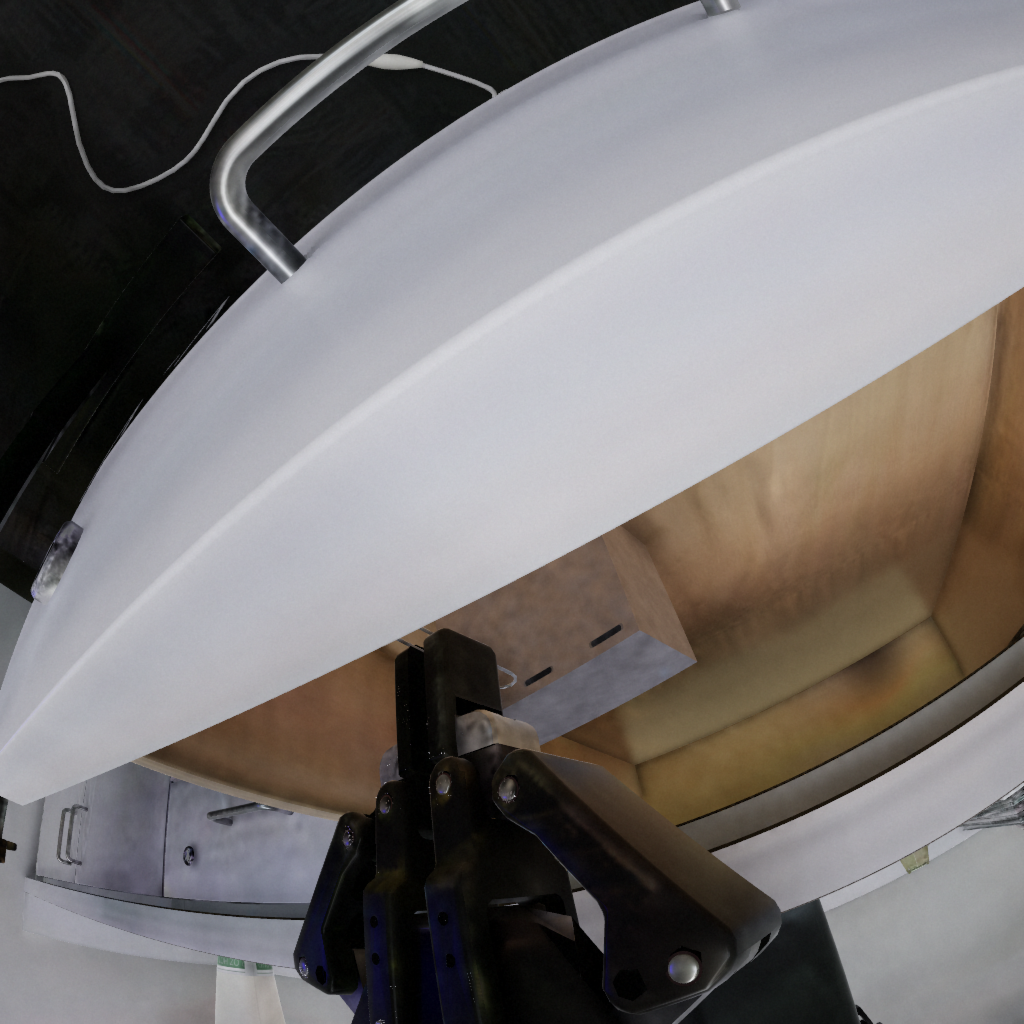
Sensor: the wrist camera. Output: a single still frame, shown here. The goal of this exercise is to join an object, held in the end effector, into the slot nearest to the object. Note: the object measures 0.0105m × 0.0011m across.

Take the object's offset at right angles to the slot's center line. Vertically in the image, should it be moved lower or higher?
Higher
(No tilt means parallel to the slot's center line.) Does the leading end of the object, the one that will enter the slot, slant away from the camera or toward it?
toward
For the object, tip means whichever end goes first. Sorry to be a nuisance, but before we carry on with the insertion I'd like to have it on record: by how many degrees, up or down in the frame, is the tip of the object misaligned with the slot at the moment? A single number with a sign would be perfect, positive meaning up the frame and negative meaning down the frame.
-5°
